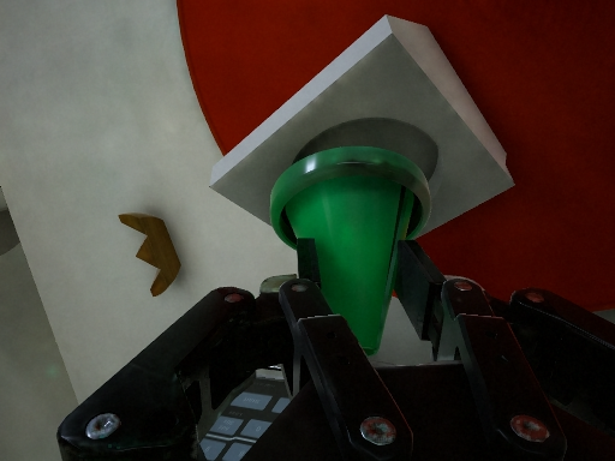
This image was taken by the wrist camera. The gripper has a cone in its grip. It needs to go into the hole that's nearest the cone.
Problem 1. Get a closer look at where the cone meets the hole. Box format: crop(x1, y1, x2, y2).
crop(220, 60, 580, 420)
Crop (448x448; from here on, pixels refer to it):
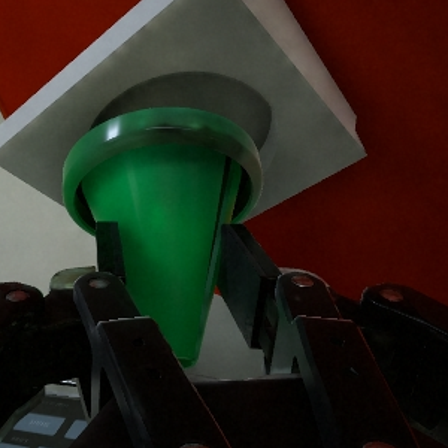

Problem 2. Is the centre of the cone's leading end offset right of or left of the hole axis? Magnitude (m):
0.0087 m left

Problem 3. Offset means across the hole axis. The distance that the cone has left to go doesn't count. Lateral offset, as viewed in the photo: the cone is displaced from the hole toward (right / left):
Left

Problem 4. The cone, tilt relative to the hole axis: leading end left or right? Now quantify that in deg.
2° right

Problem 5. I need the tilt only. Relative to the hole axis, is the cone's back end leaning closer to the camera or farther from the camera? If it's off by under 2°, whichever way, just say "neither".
Farther

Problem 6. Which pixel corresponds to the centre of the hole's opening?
(180, 153)

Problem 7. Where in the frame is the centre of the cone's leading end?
(160, 176)

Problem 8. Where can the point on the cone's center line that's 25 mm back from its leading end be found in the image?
(165, 234)

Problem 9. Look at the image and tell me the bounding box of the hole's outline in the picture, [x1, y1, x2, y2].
[84, 71, 278, 215]

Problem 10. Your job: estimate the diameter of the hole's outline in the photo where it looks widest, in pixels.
196

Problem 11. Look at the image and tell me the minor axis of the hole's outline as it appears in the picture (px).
141

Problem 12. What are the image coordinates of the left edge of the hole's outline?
(86, 168)

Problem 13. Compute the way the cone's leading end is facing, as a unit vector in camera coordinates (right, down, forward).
[-0.02, -0.83, 0.56]

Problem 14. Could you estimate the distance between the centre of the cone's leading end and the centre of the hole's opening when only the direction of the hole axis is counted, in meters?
0.0096

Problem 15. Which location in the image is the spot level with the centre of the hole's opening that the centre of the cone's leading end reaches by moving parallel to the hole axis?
(157, 157)
